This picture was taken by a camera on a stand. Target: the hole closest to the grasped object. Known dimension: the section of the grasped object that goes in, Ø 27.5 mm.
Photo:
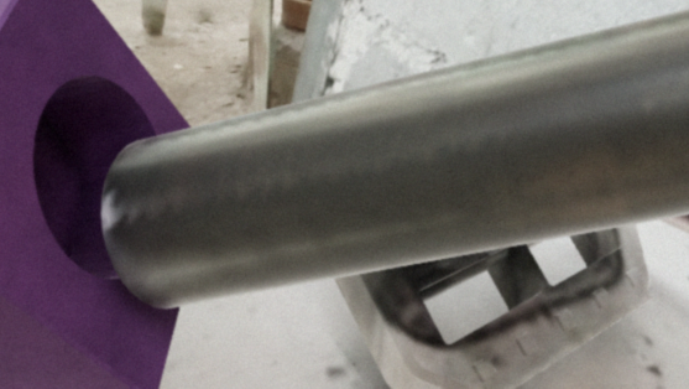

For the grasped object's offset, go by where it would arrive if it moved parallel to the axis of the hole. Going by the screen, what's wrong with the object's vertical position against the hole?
It's low
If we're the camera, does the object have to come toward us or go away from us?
toward us
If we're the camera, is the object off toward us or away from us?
away from us
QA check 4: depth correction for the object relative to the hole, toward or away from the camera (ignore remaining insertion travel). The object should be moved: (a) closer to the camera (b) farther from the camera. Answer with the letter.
a
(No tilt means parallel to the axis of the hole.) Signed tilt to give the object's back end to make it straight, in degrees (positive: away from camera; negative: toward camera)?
+2°
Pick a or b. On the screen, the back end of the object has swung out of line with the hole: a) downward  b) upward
b
